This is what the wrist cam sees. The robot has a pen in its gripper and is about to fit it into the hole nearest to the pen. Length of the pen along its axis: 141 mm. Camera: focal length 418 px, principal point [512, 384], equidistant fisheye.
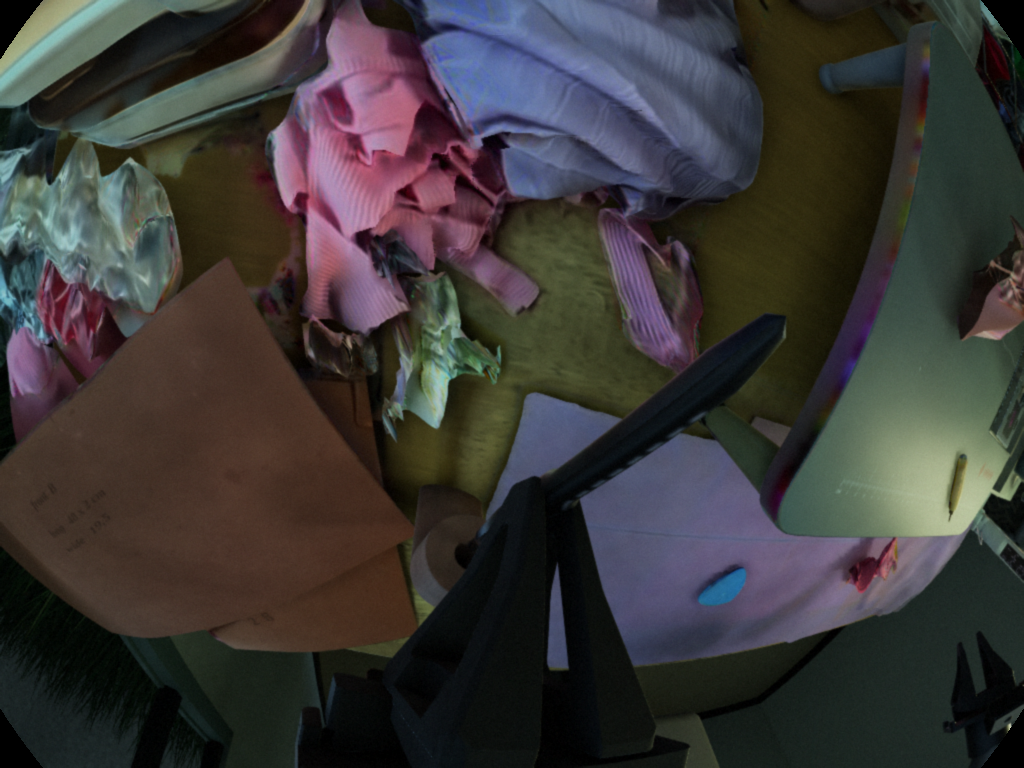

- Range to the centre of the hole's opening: 17.6 cm
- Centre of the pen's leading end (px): [474, 545]

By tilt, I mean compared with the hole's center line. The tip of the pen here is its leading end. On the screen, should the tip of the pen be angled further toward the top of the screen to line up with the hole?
No

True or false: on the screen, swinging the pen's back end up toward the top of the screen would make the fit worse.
False
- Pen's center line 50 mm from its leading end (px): [536, 506]
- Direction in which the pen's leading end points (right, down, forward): [-0.46, 0.55, 0.69]
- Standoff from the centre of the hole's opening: 2 mm
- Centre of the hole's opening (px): [469, 555]

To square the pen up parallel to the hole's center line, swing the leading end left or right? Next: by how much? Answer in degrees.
Right, 3.1°

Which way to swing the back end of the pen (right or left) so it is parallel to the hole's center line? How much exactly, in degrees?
Left, 3.1°

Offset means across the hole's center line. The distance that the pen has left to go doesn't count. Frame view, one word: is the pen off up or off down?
up

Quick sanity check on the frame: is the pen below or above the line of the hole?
Above

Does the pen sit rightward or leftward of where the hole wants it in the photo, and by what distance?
Rightward, 1 mm

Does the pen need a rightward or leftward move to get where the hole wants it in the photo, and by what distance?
Leftward, 1 mm
